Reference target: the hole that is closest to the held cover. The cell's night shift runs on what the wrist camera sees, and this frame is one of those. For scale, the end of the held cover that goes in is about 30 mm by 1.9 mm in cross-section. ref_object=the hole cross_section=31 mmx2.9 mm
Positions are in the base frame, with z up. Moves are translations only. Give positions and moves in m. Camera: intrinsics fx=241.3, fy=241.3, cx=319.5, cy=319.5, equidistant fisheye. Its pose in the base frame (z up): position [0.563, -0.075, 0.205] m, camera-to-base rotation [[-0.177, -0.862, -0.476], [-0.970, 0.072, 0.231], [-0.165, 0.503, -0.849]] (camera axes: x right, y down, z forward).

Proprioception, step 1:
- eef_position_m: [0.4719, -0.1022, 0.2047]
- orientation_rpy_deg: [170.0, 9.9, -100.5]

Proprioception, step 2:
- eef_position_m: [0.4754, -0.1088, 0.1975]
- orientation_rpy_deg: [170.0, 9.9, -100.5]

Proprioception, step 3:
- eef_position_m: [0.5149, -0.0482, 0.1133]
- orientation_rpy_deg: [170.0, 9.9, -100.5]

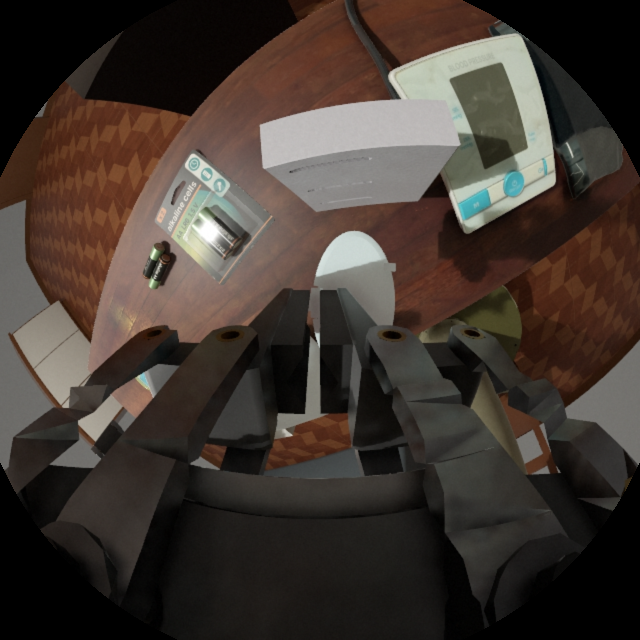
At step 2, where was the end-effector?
[0.4754, -0.1088, 0.1975]
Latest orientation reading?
[170.0, 9.9, -100.5]
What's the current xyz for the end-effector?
[0.5149, -0.0482, 0.1133]
